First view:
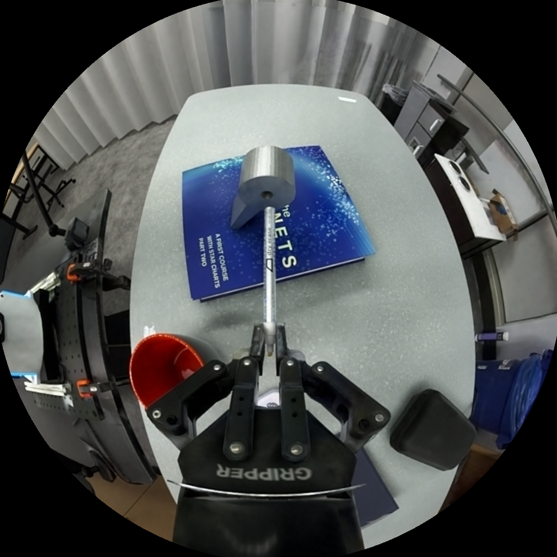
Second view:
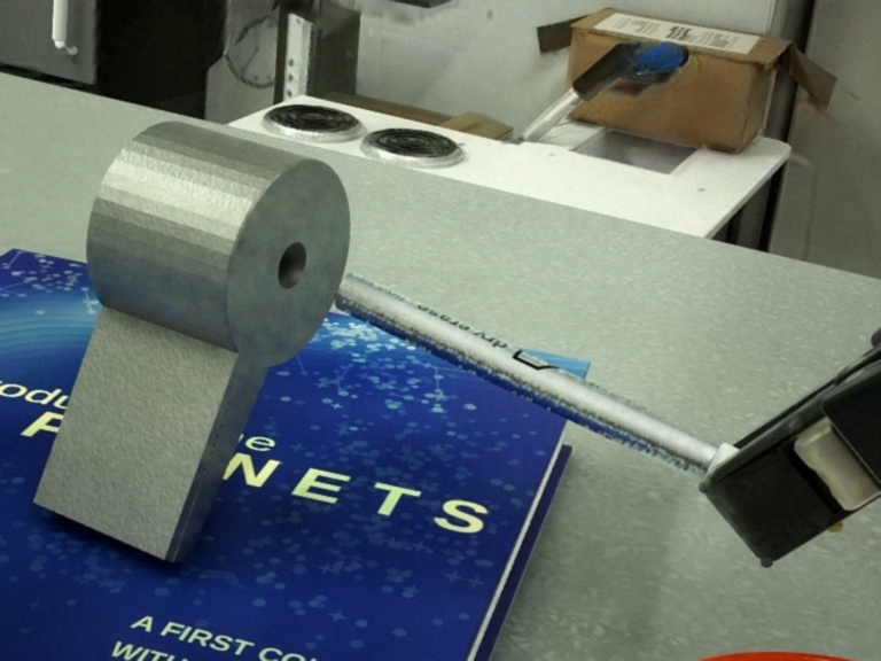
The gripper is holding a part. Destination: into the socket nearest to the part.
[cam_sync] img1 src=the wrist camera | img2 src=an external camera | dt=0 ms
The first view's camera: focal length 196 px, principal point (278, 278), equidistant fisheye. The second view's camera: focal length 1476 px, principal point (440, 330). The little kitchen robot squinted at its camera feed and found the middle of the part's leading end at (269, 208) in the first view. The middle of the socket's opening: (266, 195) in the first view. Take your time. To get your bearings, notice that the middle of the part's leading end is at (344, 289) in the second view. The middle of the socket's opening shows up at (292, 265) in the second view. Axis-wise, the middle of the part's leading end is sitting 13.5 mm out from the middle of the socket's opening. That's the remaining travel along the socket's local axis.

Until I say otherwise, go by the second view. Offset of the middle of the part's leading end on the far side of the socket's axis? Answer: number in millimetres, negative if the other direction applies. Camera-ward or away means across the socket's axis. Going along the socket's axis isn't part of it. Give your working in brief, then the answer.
The second view: leading end at (344, 289), socket at (292, 265)
The first view: leading end at (269, 208), socket at (266, 195)
Let g be the gap along the axis, d the offset away from the second view's camera, and s the offset downward in the second view
s ≈ 1.7 mm
In the second view it looks 13.7 mm out along the axis: 0.86 g + 0.51 d = 13.7
In the first view it looks 3.1 mm across the axis (right is positive): 0.92 d - 0.4 s = 3.1
Solving: g = 13.5 mm, d = 4.1 mm
So: 4.1
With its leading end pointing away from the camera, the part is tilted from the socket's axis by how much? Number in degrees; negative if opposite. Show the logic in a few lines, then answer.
Leading end at (344, 289)
50 mm back along its center line: (524, 374)
If it were straight, that would be at (529, 349)
The difference has a component of 5.2 px away from the camera
At about 1.59 px/mm, that's 5.2 / 1.59 = 3.3 mm
Its rear end leans asin(3.3 / 50) = 4° that way, so its leading end points toward the camera
So: -4
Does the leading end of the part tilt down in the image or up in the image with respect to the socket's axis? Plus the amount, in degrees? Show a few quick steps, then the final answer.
Leading end at (344, 289)
50 mm back along its center line: (524, 374)
If it were straight, that would be at (529, 349)
The difference has a component of 26.2 px down in the image
At about 4.39 px/mm, that's 26.2 / 4.39 = 6.0 mm
Its rear end leans asin(6.0 / 50) = 7° that way, so its leading end points up in the image
So: up, 7 degrees
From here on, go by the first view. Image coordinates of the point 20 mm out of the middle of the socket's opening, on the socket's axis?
(266, 212)
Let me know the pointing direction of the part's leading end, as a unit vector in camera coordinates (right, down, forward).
[-0.01, -0.99, 0.11]
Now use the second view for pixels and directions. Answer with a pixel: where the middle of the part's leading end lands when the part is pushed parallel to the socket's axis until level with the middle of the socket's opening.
(298, 275)
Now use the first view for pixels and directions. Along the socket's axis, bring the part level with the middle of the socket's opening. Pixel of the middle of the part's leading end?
(270, 197)
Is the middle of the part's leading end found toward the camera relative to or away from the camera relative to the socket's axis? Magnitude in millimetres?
away, 3.3 mm
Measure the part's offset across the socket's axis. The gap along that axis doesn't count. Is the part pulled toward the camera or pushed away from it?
pushed
